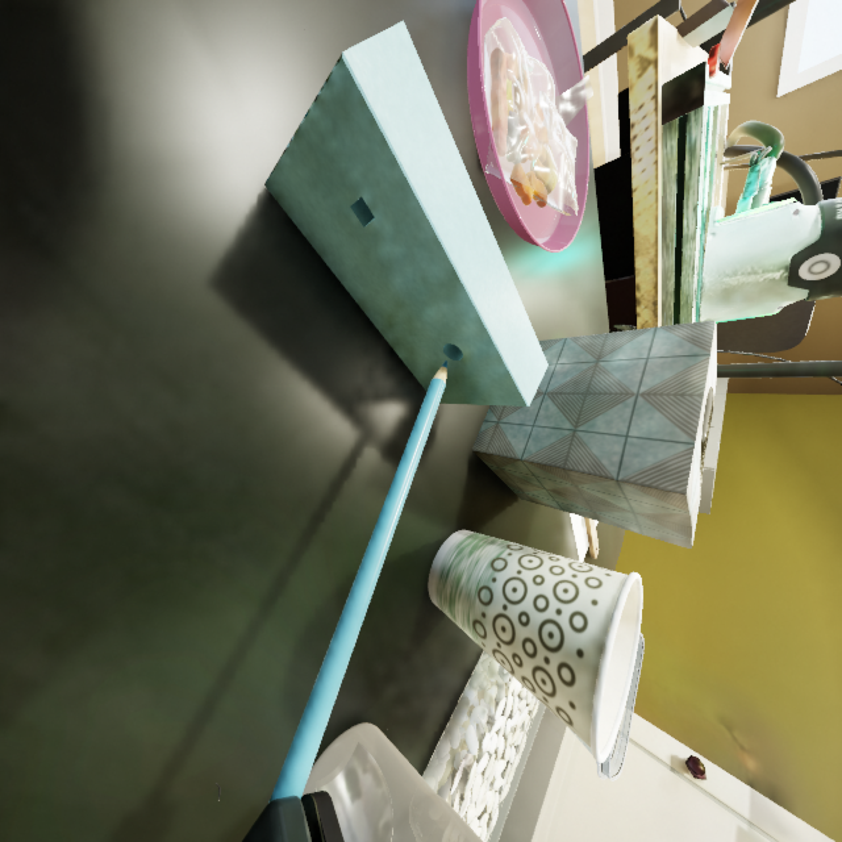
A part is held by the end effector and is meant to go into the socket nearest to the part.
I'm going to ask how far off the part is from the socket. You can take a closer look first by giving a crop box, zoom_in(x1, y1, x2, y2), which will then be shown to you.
zoom_in(340, 300, 480, 440)
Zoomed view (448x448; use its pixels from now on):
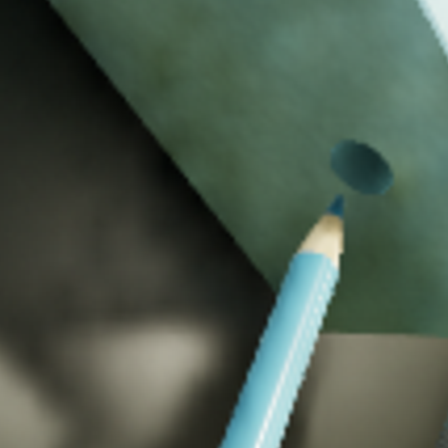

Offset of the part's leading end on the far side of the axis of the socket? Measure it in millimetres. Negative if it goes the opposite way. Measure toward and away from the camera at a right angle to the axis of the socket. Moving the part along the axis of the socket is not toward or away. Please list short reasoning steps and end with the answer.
Leading end at (340, 196), socket at (360, 168)
Gap along the axis ≈ 6.1 mm
Pushed straight in, it lands at (358, 168)
Its miss has a component of 1.1 px away from the camera
Scale that way ≈ 4.02 px/mm
Offset = 1.1 / 4.02 = 0.3 mm
So: +0.3

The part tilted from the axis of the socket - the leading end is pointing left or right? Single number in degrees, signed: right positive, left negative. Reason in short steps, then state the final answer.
Leading end at (340, 196)
30 mm back along its center line: (283, 354)
If it were straight, that would be at (242, 348)
The difference has a component of 37.2 px right
At about 7.26 px/mm, that's 37.2 / 7.26 = 5.1 mm
Its tail end leans asin(5.1 / 30) = 10° that way, so its leading end points left
So: -10

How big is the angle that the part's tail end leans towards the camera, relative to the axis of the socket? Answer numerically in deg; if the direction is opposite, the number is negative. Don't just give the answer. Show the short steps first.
If it were straight, the part would be seen about 55° from end-on
It's seen about 48° from end-on
Its tail end leans 55 - 48 = 7° towards the camera, so its leading end points away from the camera
So: +7
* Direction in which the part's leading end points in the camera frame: [0.30, -0.81, 0.50]
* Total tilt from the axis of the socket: 13°
